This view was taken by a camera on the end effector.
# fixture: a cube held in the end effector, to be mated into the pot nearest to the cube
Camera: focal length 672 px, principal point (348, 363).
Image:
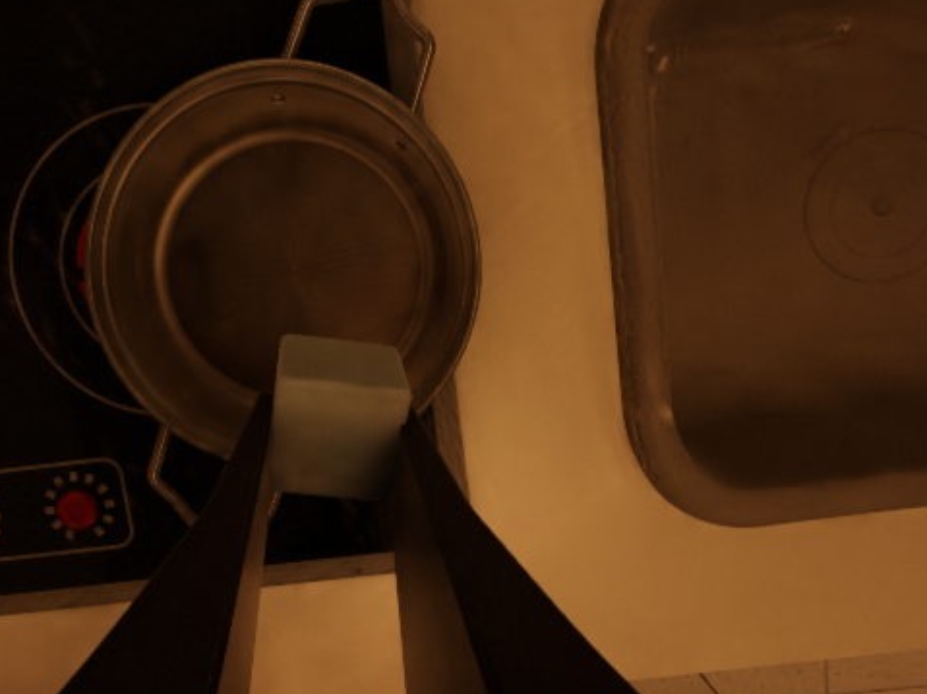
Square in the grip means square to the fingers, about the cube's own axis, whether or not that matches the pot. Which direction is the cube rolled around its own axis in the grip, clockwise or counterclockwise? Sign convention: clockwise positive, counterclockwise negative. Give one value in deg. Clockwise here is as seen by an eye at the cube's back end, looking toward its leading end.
5.3

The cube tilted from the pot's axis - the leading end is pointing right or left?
left

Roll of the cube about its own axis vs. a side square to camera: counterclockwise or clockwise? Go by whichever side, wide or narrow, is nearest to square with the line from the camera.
clockwise

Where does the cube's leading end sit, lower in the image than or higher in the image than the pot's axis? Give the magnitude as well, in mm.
lower, 24.5 mm

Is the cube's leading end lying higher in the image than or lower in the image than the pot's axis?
lower

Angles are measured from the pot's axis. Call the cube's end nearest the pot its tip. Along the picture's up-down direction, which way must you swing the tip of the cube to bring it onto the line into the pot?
Downward

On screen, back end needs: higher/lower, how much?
Higher, 15.6°
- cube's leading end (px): (333, 389)
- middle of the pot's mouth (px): (280, 272)
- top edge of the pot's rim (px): (277, 66)
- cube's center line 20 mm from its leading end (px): (336, 436)
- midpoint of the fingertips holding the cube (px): (326, 402)
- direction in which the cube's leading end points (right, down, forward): [-0.05, -0.40, 0.91]

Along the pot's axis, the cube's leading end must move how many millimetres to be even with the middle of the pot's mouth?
Hard to tell from nearly end-on: about 20 to 38 mm. A side view would help.
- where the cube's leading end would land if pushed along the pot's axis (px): (338, 369)
